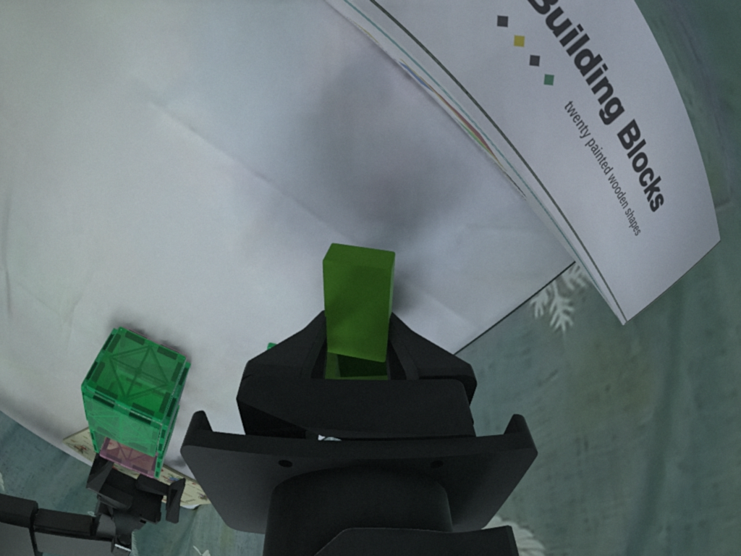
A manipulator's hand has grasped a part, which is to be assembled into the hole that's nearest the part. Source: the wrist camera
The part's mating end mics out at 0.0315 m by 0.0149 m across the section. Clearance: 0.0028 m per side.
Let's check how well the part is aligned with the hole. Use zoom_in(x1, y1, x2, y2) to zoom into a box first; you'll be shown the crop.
zoom_in(240, 210, 510, 480)
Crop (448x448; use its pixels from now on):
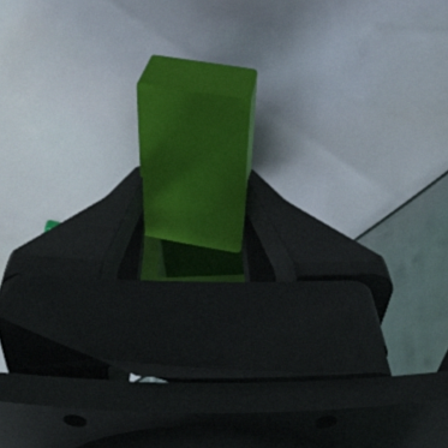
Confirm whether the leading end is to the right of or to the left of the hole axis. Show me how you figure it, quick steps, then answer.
Leading end at (195, 228), hole at (210, 253)
Gap along the axis ≈ 24.1 mm
Pushed straight in, it lands at (200, 274)
Its miss has a component of 11.7 px left
Scale that way ≈ 2.86 px/mm
Offset = 11.7 / 2.86 = 4.1 mm
=> Left
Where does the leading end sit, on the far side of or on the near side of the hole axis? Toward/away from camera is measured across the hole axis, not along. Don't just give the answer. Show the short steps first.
Leading end at (195, 228), hole at (210, 253)
Gap along the axis ≈ 24.1 mm
Pushed straight in, it lands at (200, 274)
Its miss has a component of 20.2 px to the near side
Scale that way ≈ 2.19 px/mm
Offset = 20.2 / 2.19 = 9.2 mm
=> Near side
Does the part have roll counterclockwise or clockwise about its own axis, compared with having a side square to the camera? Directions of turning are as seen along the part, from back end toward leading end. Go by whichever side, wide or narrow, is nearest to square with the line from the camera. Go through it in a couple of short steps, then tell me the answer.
Across its leading end, its midline runs from (148, 219) to (243, 236)
Square to the camera, that would run from (147, 224) to (244, 231)
So it's rolled about 8° clockwise
=> Clockwise
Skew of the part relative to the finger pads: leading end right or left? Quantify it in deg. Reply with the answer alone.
Left, 1 deg
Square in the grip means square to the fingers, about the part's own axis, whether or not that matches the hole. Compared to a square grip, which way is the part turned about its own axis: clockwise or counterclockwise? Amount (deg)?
Clockwise, 12 deg
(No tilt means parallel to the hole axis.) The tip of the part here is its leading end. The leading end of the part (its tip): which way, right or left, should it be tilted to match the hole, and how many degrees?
Right, 6°
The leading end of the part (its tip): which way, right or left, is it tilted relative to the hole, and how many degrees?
Left, 6°
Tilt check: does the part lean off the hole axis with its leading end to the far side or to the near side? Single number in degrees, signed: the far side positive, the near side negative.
1
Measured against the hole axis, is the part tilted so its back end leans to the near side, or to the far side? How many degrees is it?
Near side, 1 deg
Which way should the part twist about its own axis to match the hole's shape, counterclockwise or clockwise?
Counterclockwise
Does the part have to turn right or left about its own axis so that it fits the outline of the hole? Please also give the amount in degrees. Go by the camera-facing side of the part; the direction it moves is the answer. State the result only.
Right, 11 deg
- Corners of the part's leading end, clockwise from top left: (154, 203), (246, 219), (240, 254), (142, 236)
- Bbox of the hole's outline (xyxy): [157, 229, 264, 277]
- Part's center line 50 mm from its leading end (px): (205, 101)
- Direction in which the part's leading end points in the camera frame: [-0.07, 0.79, 0.61]
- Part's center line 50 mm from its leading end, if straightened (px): (184, 99)
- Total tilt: 7 deg
